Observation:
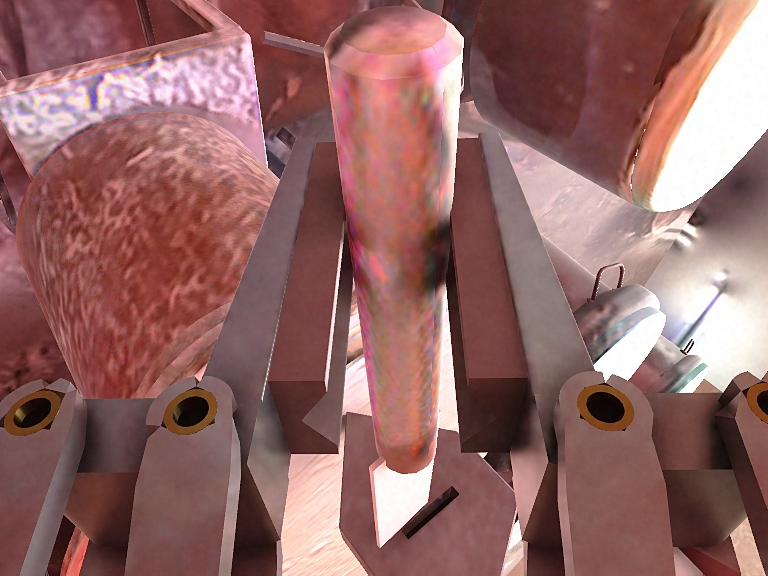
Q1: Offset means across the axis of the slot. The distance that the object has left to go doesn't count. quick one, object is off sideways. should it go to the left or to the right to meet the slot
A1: to the right
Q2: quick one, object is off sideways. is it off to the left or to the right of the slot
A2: to the left
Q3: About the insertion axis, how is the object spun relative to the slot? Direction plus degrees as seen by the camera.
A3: CCW 3.3°
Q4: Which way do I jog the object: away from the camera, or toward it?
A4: away
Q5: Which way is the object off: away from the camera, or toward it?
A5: toward
